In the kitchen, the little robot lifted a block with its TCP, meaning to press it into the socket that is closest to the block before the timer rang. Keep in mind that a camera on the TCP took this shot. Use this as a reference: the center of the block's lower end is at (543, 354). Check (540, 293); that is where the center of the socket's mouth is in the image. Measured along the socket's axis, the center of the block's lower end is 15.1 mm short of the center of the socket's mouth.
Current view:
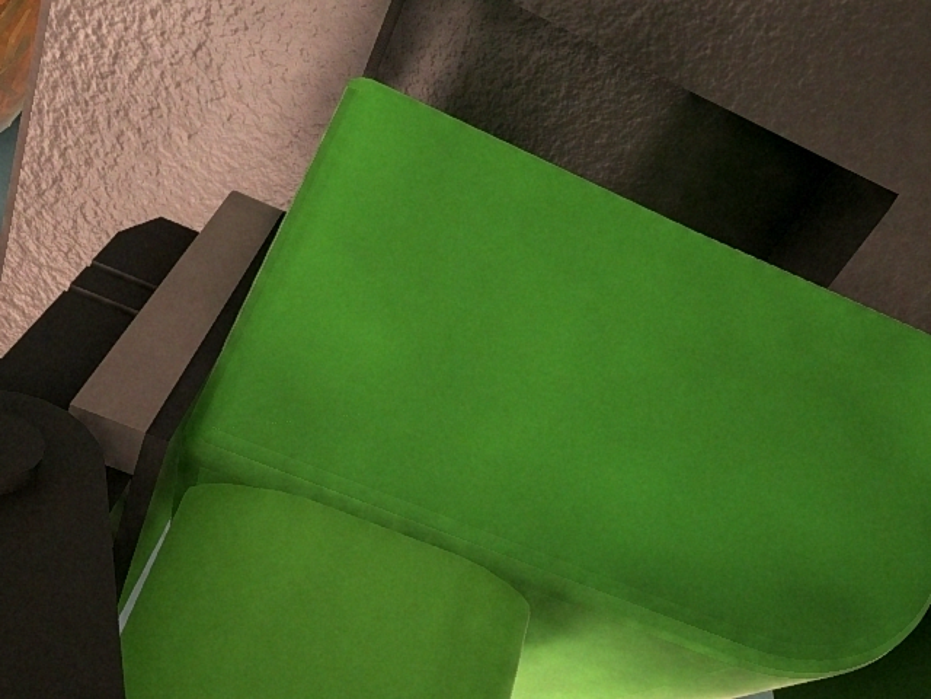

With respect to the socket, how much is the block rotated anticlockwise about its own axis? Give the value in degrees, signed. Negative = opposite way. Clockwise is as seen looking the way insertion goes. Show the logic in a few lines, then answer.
Across its leading end, its midline runs from (298, 253) to (770, 447)
Matched to the socket, that would run from (298, 250) to (768, 449)
So it's rolled about 1° anticlockwise
Final answer: 1
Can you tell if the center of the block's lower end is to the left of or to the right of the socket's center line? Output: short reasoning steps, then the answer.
Leading end at (543, 354), socket at (540, 293)
Gap along the axis ≈ 15.1 mm
Pushed straight in, it lands at (548, 292)
Its miss has a component of 7.7 px to the right
Scale that way ≈ 7.48 px/mm
Offset = 7.7 / 7.48 = 1.0 mm
Final answer: right
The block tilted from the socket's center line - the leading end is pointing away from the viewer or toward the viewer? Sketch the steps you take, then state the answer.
Leading end at (543, 354)
30 mm back along its center line: (481, 590)
If it were straight, that would be at (528, 527)
The difference has a component of 90.3 px away from the viewer
At about 7.22 px/mm, that's 90.3 / 7.22 = 12.5 mm
Its tail end leans asin(12.5 / 30) = 25° that way, so its leading end points toward the viewer
Final answer: toward
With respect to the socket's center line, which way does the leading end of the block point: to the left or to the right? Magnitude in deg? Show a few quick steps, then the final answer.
Leading end at (543, 354)
30 mm back along its center line: (481, 590)
If it were straight, that would be at (528, 527)
The difference has a component of 42.9 px to the left
At about 10.07 px/mm, that's 42.9 / 10.07 = 4.3 mm
Its tail end leans asin(4.3 / 30) = 8° that way, so its leading end points to the right
Final answer: right, 8°
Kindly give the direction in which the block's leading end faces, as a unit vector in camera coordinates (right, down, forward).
[0.26, -0.82, 0.51]
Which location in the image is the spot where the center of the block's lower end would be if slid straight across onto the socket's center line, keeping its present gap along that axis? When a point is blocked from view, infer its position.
(534, 355)
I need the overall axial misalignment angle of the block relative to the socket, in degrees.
26°
